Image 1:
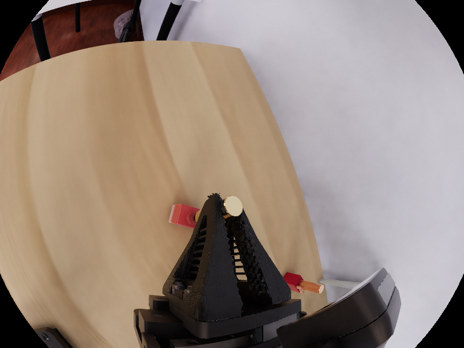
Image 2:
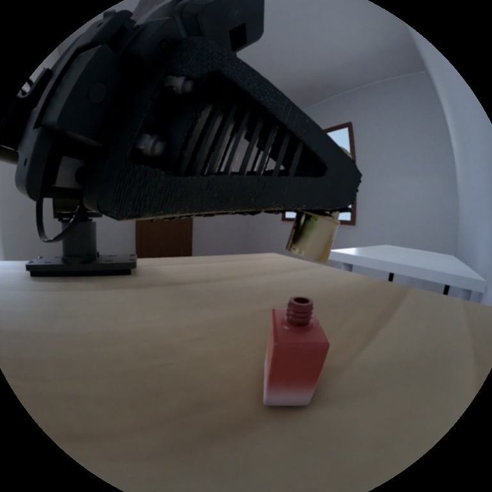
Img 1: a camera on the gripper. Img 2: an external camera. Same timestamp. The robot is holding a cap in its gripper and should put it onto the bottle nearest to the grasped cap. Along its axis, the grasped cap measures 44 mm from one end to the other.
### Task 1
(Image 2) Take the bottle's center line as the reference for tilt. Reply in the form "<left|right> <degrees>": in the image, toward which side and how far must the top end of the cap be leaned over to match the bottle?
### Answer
left 13
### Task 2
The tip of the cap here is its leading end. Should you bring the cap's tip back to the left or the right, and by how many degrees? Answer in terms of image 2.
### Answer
The right, 13°
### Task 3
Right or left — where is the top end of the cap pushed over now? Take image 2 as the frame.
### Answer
It is pushed over to the right.
